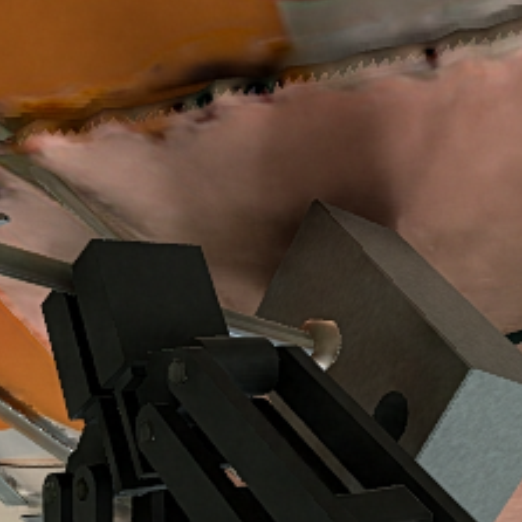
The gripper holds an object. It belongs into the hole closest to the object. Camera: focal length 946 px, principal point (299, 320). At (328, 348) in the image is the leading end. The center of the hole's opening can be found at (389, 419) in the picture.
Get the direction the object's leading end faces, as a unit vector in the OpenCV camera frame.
[0.83, 0.25, 0.51]
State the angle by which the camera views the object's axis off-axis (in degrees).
57°
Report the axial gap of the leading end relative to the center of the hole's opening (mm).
16 mm
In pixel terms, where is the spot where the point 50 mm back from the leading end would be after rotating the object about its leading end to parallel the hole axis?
(47, 258)
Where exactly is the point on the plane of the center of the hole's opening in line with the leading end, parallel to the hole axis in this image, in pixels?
(403, 372)
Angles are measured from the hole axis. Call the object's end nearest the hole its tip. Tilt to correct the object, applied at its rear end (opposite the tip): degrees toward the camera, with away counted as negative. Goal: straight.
-2°
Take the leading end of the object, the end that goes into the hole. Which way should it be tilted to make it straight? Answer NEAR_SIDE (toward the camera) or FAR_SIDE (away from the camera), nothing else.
NEAR_SIDE
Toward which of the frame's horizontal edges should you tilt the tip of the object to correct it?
Toward the bottom edge
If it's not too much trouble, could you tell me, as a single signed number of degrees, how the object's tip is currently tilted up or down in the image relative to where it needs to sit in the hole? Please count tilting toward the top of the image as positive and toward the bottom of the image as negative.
+2°
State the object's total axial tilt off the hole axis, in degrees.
2°
